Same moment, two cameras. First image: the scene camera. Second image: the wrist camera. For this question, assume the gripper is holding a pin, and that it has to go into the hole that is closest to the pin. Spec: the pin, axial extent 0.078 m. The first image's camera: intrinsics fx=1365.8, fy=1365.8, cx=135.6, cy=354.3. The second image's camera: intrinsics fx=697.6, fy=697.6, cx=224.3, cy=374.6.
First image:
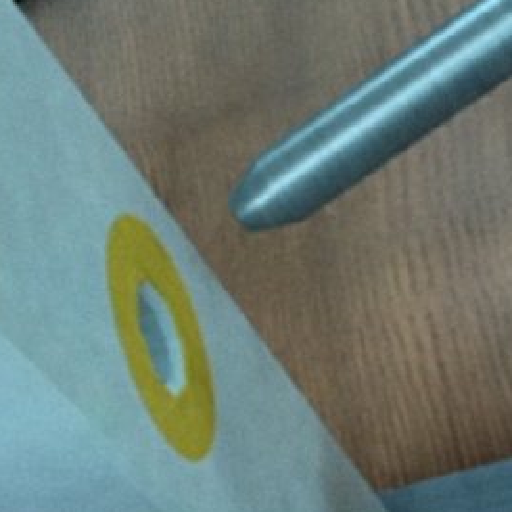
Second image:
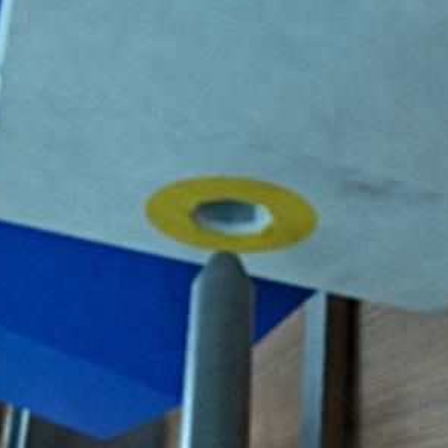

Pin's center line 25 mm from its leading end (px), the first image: (452, 67)
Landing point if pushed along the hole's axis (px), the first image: (143, 249)
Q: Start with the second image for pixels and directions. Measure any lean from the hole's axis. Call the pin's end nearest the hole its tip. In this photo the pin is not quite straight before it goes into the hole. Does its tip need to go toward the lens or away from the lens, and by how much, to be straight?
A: Toward the lens, 17.5°
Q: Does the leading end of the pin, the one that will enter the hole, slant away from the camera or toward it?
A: away
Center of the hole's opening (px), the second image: (230, 219)
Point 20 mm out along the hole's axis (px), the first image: (353, 277)
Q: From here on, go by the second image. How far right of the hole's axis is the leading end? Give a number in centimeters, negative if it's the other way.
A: -0.04
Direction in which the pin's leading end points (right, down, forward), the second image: [0.04, -0.86, 0.51]
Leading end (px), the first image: (237, 217)
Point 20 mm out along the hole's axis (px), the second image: (221, 347)
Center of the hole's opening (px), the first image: (163, 337)
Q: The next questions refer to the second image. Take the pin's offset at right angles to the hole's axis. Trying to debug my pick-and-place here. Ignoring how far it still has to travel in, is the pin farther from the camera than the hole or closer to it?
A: Closer
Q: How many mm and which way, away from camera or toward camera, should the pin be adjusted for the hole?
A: 9.3 mm away from the camera.
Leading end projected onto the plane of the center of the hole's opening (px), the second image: (230, 188)
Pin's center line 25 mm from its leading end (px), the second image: (216, 427)
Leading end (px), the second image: (225, 259)
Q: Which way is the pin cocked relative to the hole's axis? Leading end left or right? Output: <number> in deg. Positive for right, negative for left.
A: -0.9
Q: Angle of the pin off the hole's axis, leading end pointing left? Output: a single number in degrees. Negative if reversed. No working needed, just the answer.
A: 0.9
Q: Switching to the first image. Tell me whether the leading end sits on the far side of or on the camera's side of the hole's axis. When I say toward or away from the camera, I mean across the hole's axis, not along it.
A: Far side
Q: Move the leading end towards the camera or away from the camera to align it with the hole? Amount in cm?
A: Towards, 0.25 cm
